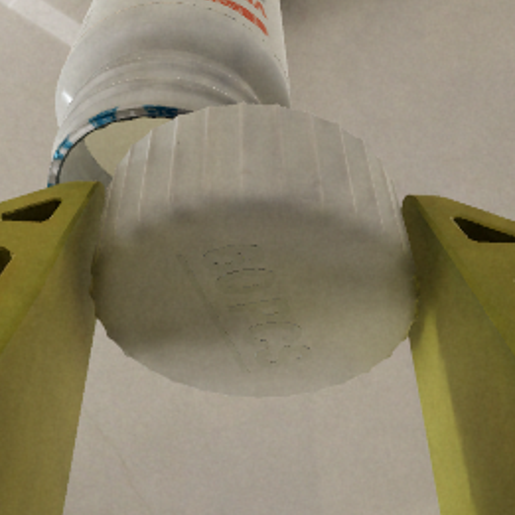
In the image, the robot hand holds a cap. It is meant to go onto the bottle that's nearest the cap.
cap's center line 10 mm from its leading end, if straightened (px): (250, 270)
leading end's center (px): (249, 212)
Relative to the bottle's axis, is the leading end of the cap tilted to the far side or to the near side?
near side
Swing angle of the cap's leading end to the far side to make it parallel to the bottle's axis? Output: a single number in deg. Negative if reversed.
3
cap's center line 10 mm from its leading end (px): (251, 273)
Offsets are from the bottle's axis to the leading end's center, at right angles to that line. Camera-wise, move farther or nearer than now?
Farther
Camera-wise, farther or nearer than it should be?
Nearer
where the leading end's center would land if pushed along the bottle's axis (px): (249, 191)
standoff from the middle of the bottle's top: 4.2 mm
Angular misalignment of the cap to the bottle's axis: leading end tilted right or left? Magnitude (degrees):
1 degree left
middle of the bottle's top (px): (159, 200)
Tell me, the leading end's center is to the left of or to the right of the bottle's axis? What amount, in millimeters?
13.7 mm right
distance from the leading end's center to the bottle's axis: 14.1 mm
